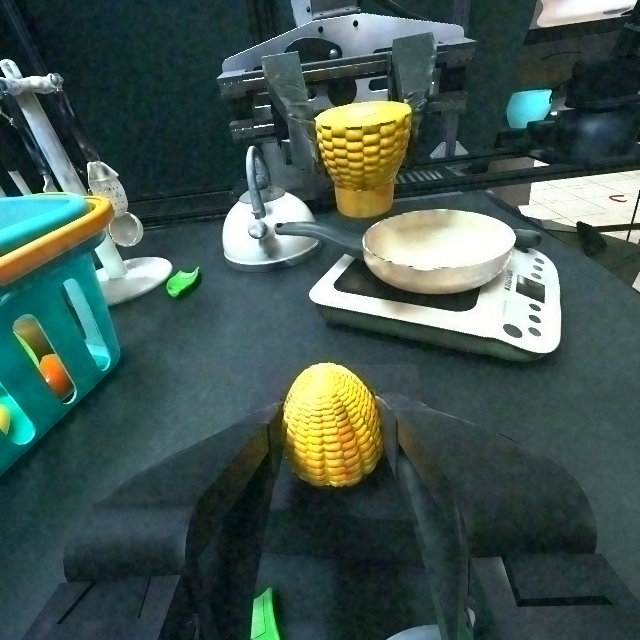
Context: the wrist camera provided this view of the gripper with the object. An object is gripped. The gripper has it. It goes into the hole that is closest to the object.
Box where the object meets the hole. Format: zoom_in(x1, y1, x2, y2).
zoom_in(160, 270, 480, 590)
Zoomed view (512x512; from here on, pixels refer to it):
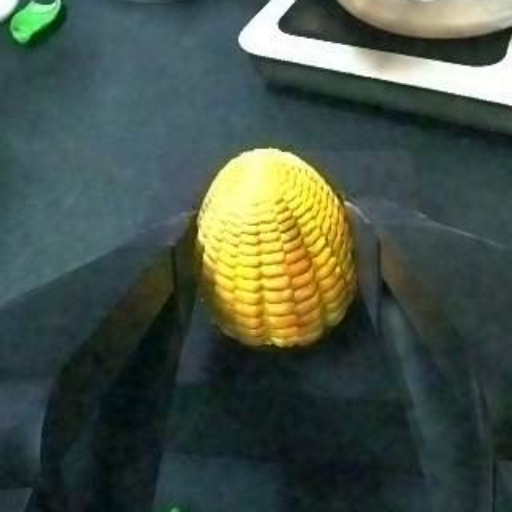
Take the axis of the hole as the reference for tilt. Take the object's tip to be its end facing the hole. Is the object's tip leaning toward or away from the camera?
It's leaning away from the camera.
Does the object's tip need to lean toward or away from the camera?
It needs to lean toward the camera.
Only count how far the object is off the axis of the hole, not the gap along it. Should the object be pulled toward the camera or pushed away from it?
pushed
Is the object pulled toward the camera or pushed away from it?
pulled
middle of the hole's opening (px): [277, 276]
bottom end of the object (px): [277, 270]
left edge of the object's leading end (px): [198, 284]
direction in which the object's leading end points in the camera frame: [0.12, 0.79, 0.61]
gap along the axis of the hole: 16 mm
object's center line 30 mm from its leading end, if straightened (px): [264, 188]
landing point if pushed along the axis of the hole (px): [282, 305]
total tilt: 1.6°
